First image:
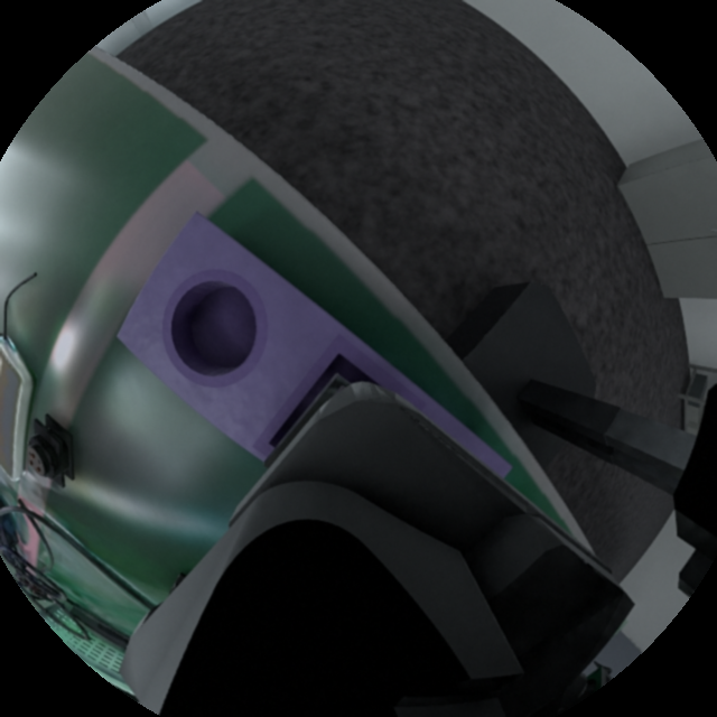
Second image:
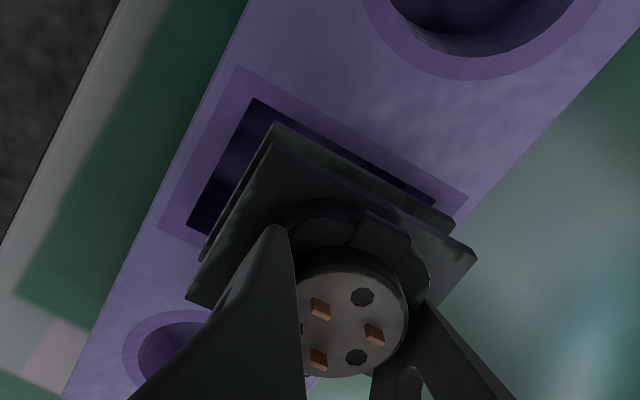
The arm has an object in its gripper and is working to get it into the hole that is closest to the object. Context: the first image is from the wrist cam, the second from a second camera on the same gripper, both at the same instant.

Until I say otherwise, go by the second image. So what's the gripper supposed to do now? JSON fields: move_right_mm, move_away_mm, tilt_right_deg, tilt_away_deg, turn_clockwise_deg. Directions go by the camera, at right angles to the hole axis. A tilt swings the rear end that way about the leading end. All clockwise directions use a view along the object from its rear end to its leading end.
{"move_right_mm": -5.3, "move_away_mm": -1.2, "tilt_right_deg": -5, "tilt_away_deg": 6, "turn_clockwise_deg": -1}
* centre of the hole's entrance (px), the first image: [339, 427]
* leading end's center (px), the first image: [335, 444]
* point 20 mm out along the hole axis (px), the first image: [342, 445]
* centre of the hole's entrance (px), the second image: [307, 212]
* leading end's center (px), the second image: [325, 235]
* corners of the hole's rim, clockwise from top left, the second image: [253, 96], [437, 200], [349, 303], [184, 224]
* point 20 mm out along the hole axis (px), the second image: [301, 258]
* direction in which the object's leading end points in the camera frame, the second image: [-0.05, -0.43, 0.90]
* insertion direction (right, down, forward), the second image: [0.04, -0.51, 0.86]
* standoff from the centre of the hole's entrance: 8.0 mm
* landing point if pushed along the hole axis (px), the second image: [326, 218]
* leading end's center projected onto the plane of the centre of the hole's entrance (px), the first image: [334, 437]

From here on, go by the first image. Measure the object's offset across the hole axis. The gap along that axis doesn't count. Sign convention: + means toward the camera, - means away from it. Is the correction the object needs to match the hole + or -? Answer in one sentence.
The correction is +.

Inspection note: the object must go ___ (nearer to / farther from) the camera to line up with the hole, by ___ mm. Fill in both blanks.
Nearer to, 4.6 mm

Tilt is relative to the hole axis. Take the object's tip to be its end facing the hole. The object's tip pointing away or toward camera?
toward

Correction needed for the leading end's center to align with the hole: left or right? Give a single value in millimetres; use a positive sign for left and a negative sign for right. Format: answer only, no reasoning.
-3.0
